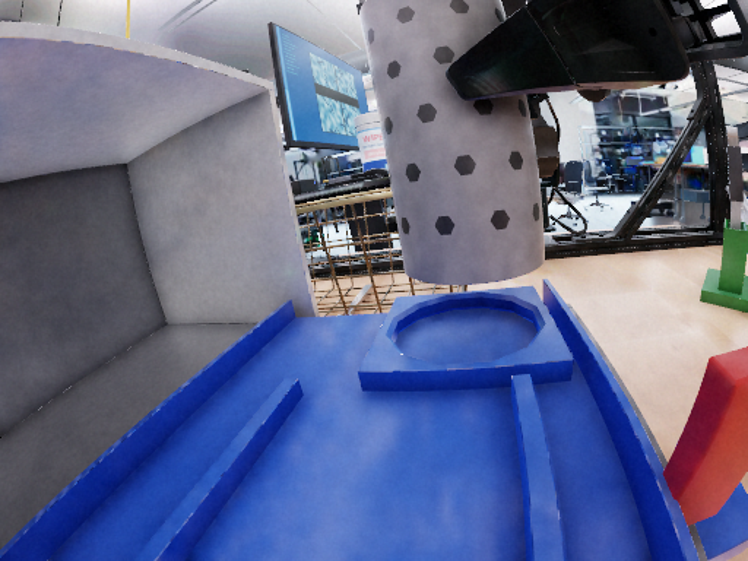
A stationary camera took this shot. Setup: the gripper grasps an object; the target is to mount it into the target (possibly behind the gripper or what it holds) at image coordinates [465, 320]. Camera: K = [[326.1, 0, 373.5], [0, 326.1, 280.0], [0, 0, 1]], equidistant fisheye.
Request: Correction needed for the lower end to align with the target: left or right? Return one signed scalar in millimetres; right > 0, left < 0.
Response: -6
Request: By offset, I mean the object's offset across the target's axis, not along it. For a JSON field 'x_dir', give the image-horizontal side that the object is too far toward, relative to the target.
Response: right
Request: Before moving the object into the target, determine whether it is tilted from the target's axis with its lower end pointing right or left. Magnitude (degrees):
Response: 0°
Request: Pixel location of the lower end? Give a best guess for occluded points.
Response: (474, 261)
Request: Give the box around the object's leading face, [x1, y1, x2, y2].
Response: [404, 245, 544, 285]
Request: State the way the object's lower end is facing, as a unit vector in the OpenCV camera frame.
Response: [0.17, 0.95, 0.28]
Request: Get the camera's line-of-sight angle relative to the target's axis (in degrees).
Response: 65°
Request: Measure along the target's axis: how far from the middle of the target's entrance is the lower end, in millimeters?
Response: 24 mm
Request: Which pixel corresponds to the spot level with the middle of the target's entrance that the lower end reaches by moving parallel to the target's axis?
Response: (478, 315)
